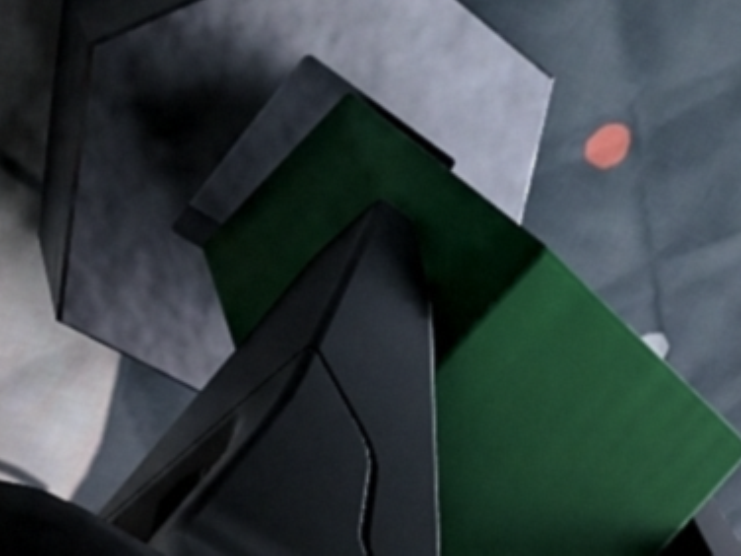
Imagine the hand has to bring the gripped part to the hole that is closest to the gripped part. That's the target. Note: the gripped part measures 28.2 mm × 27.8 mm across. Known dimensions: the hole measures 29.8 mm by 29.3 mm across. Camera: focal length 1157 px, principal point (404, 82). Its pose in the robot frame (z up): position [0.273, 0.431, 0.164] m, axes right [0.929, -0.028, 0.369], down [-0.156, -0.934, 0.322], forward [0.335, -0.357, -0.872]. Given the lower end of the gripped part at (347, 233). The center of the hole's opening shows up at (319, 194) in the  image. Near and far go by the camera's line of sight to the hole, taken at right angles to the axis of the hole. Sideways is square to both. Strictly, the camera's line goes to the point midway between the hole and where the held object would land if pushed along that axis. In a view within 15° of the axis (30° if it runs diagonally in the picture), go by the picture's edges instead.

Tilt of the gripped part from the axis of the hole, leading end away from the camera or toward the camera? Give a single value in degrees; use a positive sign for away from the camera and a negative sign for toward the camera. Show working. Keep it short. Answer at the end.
If it were straight, the gripped part would be seen about 33° from end-on
It's seen about 21° from end-on
Its back end leans 33 - 21 = 12° toward the camera, so its leading end points away from the camera
So: 12
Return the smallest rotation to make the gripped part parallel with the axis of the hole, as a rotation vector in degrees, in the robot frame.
[10, 6, 0]
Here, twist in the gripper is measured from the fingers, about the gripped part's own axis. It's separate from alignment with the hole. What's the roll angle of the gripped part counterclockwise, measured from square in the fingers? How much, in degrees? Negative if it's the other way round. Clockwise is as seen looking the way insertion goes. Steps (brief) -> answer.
Across its leading end, its midline runs from (274, 311) to (419, 157)
Square in the fingers, that would run from (281, 317) to (412, 151)
So it's rolled about 6° clockwise
So: -6
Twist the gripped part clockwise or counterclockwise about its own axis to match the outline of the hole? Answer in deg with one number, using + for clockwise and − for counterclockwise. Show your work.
Across its leading end, its midline runs from (274, 311) to (419, 157)
Matched to the hole, that would run from (284, 318) to (409, 149)
So it's rolled about 7° clockwise
So: -7
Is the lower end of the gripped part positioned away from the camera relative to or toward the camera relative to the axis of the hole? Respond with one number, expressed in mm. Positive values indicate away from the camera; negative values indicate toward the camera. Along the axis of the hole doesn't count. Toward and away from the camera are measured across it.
3.8
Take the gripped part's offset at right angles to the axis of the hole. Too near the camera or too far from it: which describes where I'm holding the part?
Too far from it.
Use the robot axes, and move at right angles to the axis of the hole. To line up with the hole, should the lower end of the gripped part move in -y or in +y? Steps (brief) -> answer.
Move right ≈ 0.2 mm, along [0.87, 0.49, 0.00]
Move away from the camera ≈ -3.8 mm, along [0.49, -0.87, 0.00]
y: 0.2 × 0.49 + -3.8 × -0.87 = 3.4 mm
So: +y
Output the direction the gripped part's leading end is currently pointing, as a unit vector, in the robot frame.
[0.10, -0.18, -0.98]
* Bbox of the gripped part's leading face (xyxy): [198, 88, 486, 372]
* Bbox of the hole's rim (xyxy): [168, 51, 458, 324]
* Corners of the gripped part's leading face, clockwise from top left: (348, 88), (486, 222), (346, 372), (198, 246)
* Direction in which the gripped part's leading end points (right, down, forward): [-0.26, -0.17, 0.95]
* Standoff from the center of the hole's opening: 6.3 mm
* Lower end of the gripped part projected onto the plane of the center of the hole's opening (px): (332, 213)
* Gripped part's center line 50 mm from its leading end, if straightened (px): (515, 459)
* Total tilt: 12°
